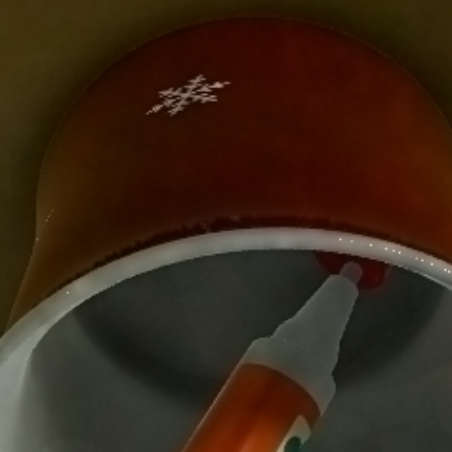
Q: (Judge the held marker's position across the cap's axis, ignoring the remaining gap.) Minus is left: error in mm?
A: 2 mm
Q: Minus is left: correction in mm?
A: -2 mm
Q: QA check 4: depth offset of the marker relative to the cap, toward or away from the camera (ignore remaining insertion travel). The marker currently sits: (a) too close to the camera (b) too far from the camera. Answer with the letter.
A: a
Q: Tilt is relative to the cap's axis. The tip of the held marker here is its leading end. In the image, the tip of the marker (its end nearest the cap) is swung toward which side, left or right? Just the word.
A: left
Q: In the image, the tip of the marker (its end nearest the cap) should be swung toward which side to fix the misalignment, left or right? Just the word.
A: right
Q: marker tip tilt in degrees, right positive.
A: -2
